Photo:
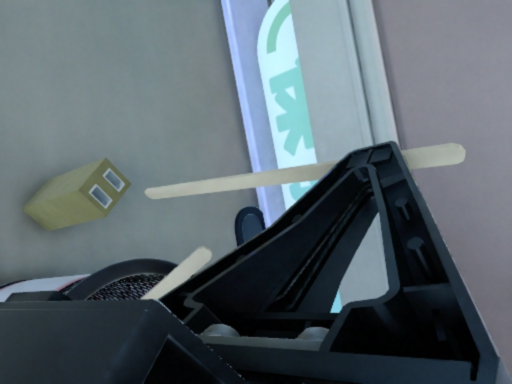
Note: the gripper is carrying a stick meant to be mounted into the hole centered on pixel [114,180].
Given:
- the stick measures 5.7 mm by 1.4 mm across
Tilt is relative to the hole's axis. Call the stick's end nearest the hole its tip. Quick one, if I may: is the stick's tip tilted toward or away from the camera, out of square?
Away

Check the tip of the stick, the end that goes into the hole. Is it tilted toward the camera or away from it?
Away from it

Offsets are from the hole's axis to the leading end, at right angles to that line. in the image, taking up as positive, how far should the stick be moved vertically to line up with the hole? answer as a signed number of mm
+11 mm

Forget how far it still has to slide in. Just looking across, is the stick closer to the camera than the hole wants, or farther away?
farther away

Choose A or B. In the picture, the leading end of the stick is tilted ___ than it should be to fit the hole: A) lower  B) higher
B

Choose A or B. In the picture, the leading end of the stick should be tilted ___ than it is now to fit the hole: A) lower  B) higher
A

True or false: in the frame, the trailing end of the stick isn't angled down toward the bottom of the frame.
False
